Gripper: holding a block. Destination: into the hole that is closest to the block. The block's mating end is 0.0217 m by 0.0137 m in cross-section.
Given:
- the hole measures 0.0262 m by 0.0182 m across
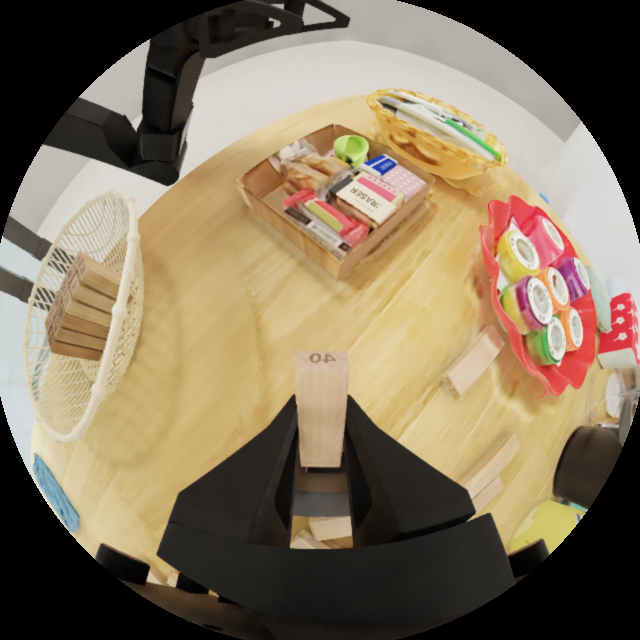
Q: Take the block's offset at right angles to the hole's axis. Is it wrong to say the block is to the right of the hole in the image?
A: Yes
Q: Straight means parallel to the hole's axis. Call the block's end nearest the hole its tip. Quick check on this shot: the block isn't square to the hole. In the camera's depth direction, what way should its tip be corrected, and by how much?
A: Toward the camera, 7.9°
